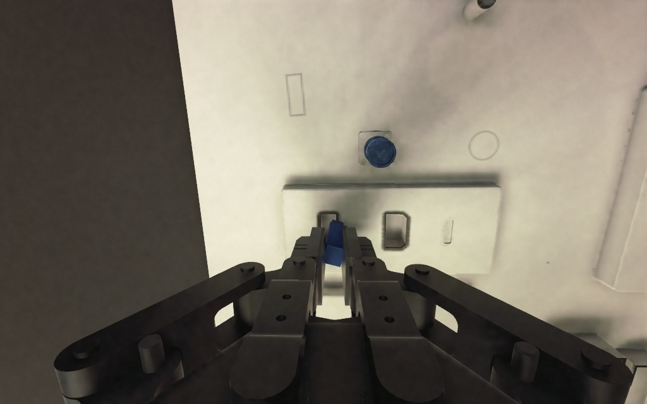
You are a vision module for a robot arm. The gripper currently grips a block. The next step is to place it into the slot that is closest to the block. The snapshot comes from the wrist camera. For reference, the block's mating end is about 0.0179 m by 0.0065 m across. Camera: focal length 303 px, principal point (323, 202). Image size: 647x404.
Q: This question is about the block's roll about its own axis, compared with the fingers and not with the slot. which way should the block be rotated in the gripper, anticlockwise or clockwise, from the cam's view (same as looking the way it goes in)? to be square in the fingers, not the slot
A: anticlockwise

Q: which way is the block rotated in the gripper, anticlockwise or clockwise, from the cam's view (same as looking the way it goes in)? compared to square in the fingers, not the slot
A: clockwise

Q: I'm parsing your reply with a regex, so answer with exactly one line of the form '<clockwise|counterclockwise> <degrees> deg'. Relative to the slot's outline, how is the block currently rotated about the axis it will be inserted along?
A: clockwise 14 deg

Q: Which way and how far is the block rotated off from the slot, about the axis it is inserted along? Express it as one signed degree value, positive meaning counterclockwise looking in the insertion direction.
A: -14°

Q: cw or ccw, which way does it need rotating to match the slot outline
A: ccw

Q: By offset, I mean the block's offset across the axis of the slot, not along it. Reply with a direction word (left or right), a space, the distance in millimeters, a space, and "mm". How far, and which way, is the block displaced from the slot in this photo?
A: right 3 mm

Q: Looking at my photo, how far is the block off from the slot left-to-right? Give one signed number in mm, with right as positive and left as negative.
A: +3 mm

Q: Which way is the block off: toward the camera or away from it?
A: Away from the camera, 2 mm.

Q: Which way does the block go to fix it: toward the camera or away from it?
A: Toward the camera, 2 mm.
